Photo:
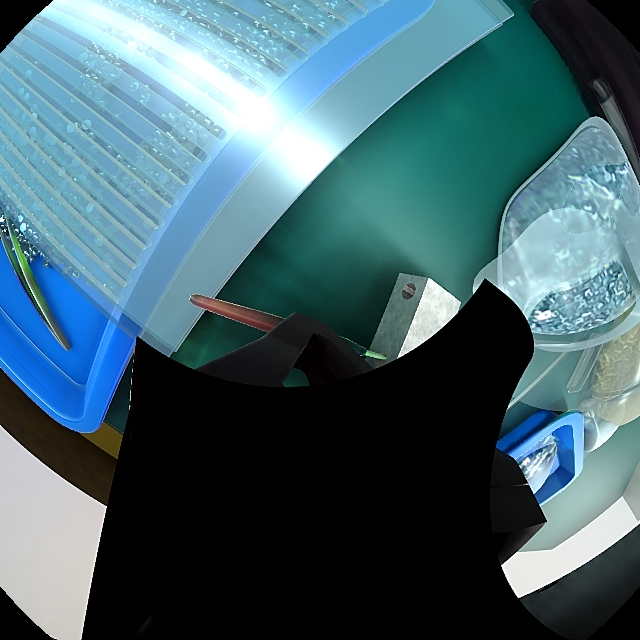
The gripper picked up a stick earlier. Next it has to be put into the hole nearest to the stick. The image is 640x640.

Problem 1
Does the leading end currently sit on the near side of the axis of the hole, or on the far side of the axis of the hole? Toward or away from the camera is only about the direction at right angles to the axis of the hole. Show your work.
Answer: Leading end at [385, 358], hole at [380, 361]
Gap along the axis ≈ 2.5 mm
Pushed straight in, it lands at [389, 359]
Its miss has a component of 8.0 px to the near side
Scale that way ≈ 1.68 px/mm
Offset = 8.0 / 1.68 = 4.8 mm
Answer: near side
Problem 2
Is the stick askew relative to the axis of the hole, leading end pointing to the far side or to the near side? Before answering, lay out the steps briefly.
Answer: If it were straight, the stick would be seen about 42° from end-on
It's seen about 45° from end-on
Its back end leans 45 - 42 = 3° to the far side, so its leading end points to the near side
Answer: near side
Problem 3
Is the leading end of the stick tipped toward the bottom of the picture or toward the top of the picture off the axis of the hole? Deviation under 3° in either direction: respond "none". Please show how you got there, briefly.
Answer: Leading end at [385, 358]
50 mm back along its center line: [281, 326]
If it were straight, that would be at [285, 325]
The difference has a component of 2.9 px toward the bottom of the picture
At about 3.07 px/mm, that's 2.9 / 3.07 = 0.9 mm
Its back end leans asin(0.9 / 50) = 1° that way, so its leading end points toward the top of the picture
Answer: none
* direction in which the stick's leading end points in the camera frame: [0.81, 0.28, 0.51]
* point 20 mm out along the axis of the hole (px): [347, 351]
